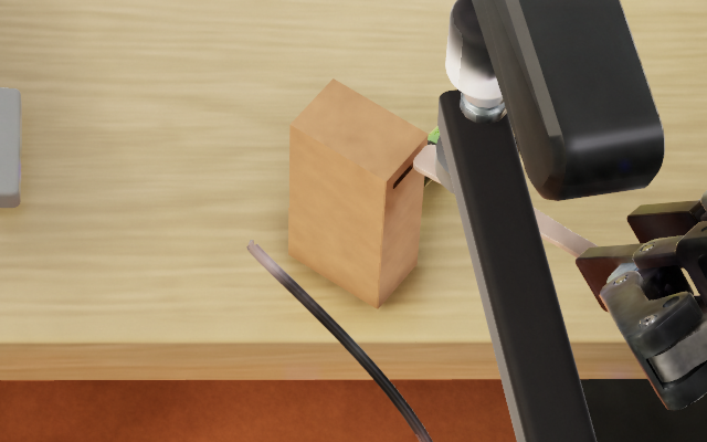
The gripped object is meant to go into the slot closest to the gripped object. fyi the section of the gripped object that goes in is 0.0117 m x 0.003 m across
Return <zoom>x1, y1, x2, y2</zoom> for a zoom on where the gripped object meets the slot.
<zoom>360, 70, 490, 200</zoom>
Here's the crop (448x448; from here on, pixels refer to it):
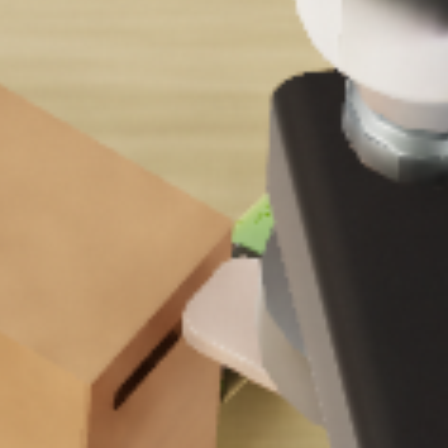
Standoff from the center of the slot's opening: 1.0 mm

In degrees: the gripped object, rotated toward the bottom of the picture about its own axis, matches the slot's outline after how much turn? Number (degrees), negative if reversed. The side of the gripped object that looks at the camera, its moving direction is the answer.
0
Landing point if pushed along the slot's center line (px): (194, 285)
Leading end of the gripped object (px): (203, 290)
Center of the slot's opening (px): (149, 364)
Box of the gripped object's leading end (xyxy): [172, 251, 233, 330]
